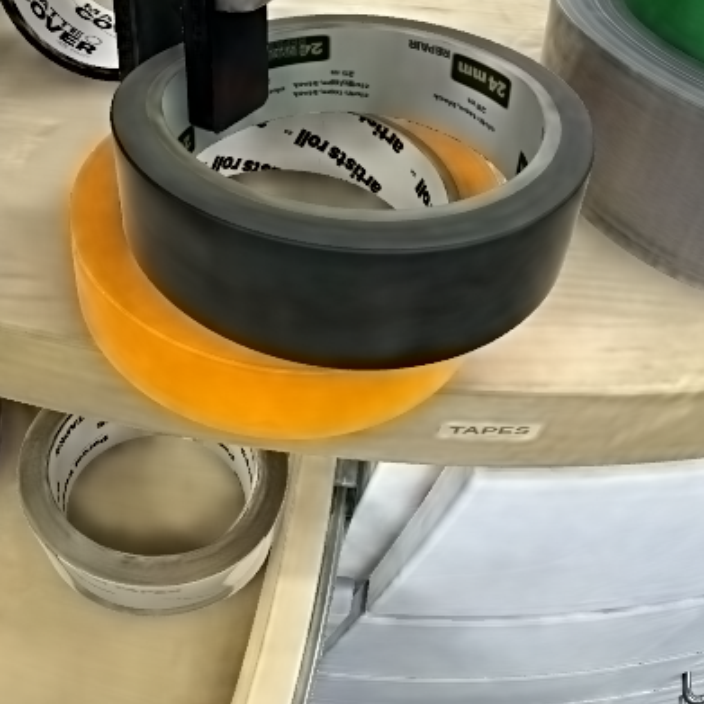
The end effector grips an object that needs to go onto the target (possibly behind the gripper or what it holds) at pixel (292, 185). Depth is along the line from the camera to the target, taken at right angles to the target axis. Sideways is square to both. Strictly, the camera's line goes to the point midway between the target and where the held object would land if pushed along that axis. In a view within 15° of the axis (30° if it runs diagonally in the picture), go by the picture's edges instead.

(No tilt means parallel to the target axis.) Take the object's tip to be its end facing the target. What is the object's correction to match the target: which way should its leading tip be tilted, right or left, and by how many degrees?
Left, 2 degrees

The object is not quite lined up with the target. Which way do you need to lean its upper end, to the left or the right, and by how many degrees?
To the right, 2°

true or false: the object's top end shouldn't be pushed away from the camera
true

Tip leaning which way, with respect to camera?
Toward the camera.

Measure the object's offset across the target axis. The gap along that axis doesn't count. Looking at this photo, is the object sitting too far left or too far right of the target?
It's sitting too far right.

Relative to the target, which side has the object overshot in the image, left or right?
Right

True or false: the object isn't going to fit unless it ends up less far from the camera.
False

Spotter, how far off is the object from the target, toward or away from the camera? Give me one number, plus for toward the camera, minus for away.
+14.2 mm
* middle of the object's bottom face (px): (347, 198)
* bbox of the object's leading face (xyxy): [123, 98, 564, 374]
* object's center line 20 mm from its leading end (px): (354, 111)

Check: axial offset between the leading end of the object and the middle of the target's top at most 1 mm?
no
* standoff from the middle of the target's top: 9.3 mm
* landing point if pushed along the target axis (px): (342, 231)
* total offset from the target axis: 19.0 mm
